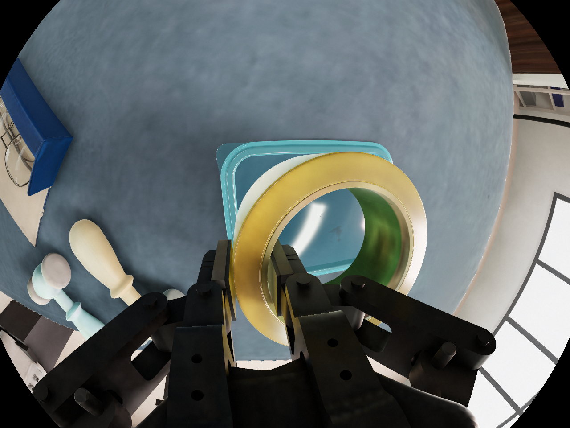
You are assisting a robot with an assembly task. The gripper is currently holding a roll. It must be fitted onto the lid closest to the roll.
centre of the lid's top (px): x=320, y=217
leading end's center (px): x=315, y=236
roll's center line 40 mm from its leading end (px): x=342, y=263
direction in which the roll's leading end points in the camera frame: [-0.20, -0.23, 0.95]
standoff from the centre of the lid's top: 25.8 mm
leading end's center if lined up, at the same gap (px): x=334, y=229
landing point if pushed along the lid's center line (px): x=304, y=223
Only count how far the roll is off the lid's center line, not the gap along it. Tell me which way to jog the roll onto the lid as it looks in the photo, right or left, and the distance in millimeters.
Right, 13.5 millimeters
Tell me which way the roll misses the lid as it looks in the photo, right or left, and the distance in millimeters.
Left, 13.5 millimeters
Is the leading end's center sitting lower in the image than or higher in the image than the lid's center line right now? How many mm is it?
lower, 3.9 mm
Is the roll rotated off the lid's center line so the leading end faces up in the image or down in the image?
down
